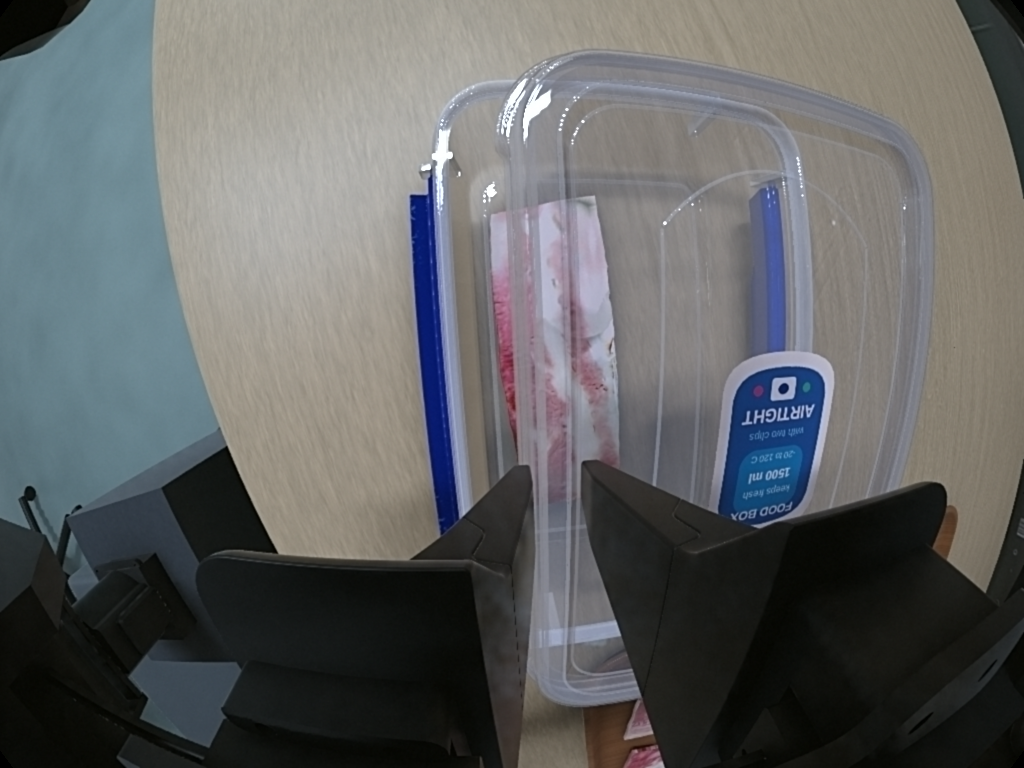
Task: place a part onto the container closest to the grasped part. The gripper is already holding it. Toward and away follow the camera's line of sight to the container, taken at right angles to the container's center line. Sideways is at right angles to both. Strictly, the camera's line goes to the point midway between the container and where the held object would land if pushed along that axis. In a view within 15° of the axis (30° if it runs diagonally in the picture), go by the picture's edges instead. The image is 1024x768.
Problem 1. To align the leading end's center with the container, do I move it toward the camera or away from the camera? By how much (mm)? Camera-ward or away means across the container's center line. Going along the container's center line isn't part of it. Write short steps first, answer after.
Leading end at (747, 435), container at (661, 390)
Gap along the axis ≈ 18.7 mm
Pushed straight on, it lands at (718, 419)
Its miss has a component of 63.9 px away from the camera
Scale that way ≈ 2.56 px/mm
Offset = 63.9 / 2.56 = 25.0 mm
Answer: Toward, 25.0 mm
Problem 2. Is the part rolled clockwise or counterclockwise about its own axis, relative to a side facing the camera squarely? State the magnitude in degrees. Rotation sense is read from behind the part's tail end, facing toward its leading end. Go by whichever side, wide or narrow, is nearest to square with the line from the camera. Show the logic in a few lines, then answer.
Across its leading end, its midline runs from (694, 661) to (745, 82)
Square to the camera, that would run from (556, 657) to (884, 173)
So it's rolled about 34° counterclockwise
Answer: Counterclockwise, 34 degrees
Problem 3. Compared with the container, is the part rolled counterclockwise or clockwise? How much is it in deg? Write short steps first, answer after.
Across its leading end, its midline runs from (694, 661) to (745, 82)
Matched to the container, that would run from (695, 660) to (743, 82)
So it's rolled about 0°
Answer: 0 degrees
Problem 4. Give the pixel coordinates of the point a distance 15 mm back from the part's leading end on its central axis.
(774, 454)
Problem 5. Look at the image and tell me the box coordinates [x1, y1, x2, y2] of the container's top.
[433, 82, 794, 654]
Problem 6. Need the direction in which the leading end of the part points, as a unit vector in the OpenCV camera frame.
[-0.03, -0.26, 0.96]
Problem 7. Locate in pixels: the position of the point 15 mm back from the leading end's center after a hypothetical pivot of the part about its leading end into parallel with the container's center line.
(776, 450)
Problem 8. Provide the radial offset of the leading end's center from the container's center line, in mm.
25.0 mm
